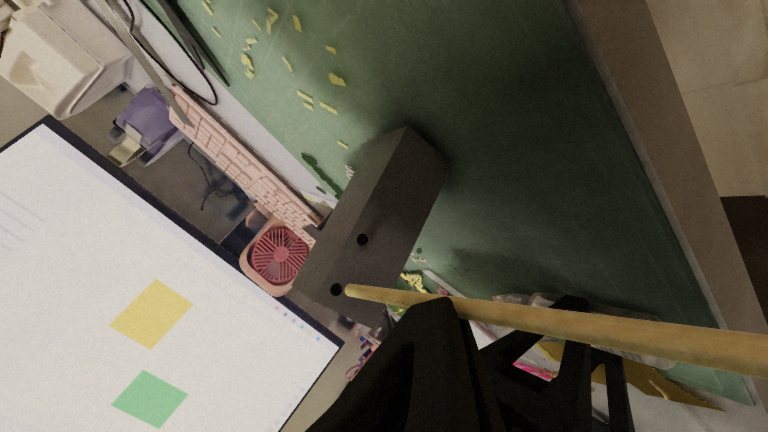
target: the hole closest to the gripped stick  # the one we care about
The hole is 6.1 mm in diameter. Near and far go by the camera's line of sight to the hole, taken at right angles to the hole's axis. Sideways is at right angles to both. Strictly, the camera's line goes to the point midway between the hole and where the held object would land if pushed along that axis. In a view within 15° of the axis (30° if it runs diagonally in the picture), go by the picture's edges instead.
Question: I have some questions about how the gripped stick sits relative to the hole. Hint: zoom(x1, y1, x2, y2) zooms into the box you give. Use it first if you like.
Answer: zoom(290, 250, 390, 350)
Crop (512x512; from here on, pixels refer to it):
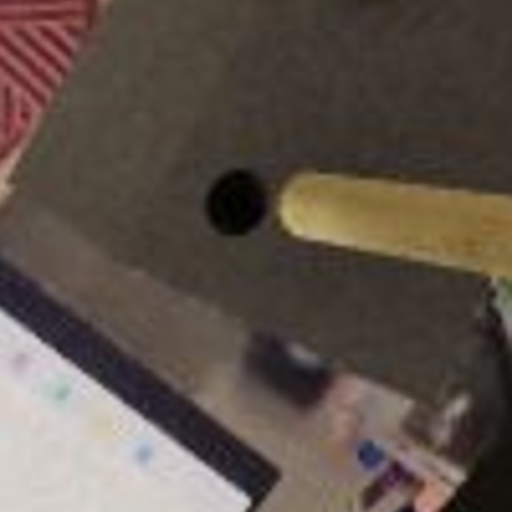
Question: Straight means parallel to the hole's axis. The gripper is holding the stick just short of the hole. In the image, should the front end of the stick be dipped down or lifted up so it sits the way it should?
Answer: up
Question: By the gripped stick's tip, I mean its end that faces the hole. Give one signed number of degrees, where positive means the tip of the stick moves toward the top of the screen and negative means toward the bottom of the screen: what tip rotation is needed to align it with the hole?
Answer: 7
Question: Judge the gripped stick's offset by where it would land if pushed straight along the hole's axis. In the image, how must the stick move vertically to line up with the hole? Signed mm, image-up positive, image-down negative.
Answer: -3 mm
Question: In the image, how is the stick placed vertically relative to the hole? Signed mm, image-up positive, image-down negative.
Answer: +3 mm
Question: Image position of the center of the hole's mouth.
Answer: (237, 202)
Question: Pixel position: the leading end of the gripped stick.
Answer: (305, 204)
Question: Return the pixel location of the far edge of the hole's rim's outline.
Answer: (265, 216)
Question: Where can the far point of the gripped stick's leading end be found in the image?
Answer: (331, 217)
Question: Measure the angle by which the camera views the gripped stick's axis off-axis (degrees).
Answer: 26
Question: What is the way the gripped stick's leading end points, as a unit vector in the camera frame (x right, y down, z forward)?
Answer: [-0.52, 0.12, 0.84]
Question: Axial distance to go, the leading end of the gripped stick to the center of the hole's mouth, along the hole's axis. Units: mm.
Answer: 14 mm
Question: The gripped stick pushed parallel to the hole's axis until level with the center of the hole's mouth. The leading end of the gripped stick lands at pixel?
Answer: (245, 174)
